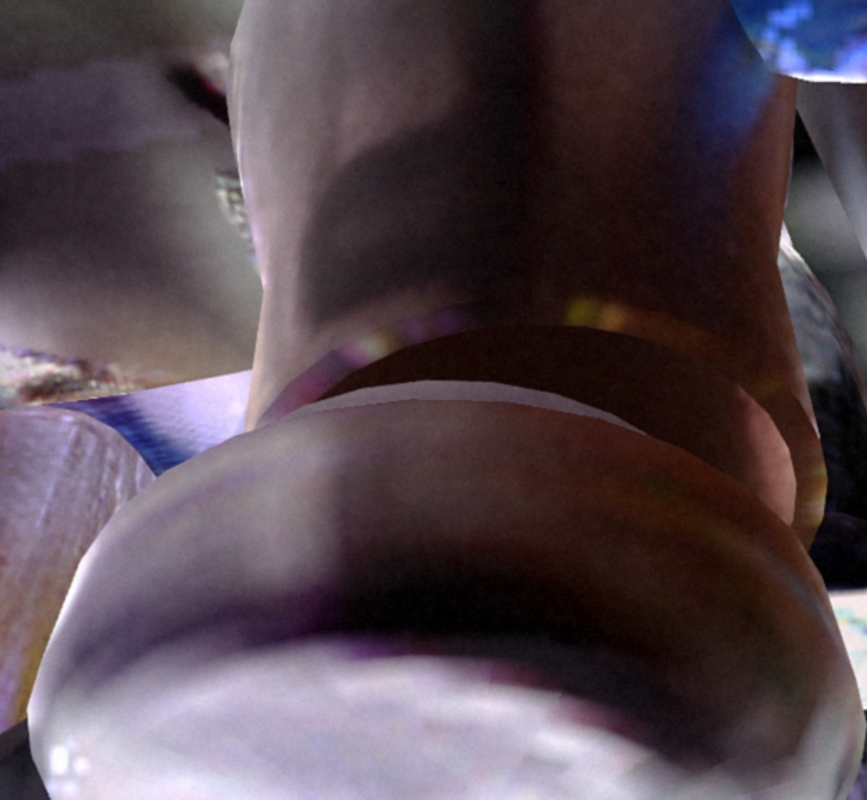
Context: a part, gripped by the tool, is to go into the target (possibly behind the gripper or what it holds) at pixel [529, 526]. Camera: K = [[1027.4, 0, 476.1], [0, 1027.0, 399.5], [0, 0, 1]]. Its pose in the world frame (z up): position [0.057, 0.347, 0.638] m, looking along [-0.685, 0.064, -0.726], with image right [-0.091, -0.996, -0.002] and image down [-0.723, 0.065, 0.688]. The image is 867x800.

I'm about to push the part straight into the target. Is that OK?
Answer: Not yet. Swing the part's back end 3.7° away from the viewer, pivoting on its leading end. Move the part 10 mm to the right and 9 mm away from the viewer. Then guide it straight in.
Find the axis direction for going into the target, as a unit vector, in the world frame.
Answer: [0.00, 0.00, -1.00]
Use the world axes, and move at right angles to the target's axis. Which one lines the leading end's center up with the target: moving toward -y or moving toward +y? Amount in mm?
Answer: -y, 9 mm
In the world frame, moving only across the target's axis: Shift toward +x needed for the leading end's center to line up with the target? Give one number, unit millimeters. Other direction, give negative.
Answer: -10
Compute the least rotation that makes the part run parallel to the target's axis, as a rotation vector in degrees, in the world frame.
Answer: [0, -4, 0]
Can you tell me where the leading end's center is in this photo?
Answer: (452, 596)
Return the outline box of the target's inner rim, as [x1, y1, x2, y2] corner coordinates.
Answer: [267, 324, 795, 668]
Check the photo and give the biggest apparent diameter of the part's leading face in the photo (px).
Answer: 562 px
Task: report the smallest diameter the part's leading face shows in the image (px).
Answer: 366 px
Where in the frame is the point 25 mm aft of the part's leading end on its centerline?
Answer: (448, 793)
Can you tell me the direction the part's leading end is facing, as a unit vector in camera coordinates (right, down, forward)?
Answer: [0.00, -0.64, 0.77]
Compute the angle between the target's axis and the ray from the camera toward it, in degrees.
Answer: 50.6°
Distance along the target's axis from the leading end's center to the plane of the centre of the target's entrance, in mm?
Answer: 18 mm
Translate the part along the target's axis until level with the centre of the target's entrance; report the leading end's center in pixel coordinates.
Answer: (455, 483)
